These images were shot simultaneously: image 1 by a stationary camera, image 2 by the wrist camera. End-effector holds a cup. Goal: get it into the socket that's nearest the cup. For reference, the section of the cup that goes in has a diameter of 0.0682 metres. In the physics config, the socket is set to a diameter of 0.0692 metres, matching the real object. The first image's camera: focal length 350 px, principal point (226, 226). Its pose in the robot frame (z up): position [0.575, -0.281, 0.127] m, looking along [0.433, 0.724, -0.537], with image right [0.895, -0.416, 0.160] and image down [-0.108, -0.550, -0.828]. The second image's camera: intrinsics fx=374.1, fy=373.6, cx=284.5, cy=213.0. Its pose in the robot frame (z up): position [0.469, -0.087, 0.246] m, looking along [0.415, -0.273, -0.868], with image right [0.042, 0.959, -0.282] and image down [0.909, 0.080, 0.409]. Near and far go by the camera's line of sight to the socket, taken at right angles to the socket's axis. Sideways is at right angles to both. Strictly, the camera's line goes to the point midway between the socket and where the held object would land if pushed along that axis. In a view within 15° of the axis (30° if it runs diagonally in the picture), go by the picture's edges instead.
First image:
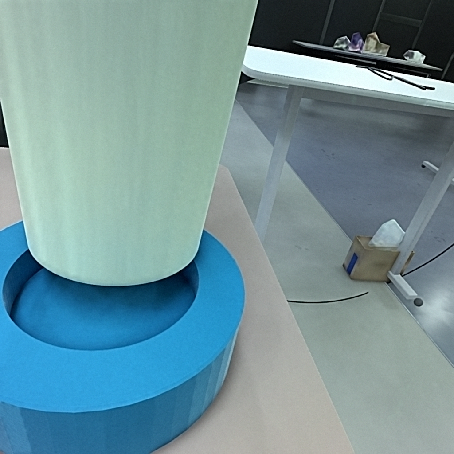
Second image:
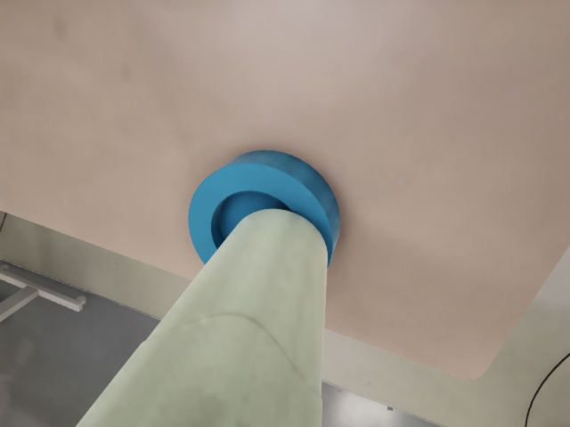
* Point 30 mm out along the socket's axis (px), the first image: (106, 206)
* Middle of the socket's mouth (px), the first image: (108, 273)

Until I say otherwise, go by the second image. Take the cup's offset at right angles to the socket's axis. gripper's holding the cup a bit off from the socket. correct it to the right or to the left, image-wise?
to the left

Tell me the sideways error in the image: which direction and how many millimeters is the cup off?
Right, 17.7 mm
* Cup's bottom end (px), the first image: (119, 240)
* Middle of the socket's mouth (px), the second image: (256, 237)
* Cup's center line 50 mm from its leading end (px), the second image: (260, 299)
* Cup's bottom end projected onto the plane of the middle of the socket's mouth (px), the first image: (119, 245)

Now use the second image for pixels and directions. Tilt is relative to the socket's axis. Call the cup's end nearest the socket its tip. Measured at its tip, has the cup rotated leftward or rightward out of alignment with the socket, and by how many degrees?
Leftward, 6°

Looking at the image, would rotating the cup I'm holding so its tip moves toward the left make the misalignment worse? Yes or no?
Yes
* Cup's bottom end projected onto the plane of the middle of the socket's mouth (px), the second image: (279, 248)
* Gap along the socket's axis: 3.0 mm
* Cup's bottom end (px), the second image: (278, 251)
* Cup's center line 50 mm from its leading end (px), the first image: (123, 118)
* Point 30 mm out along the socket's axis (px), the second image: (239, 259)
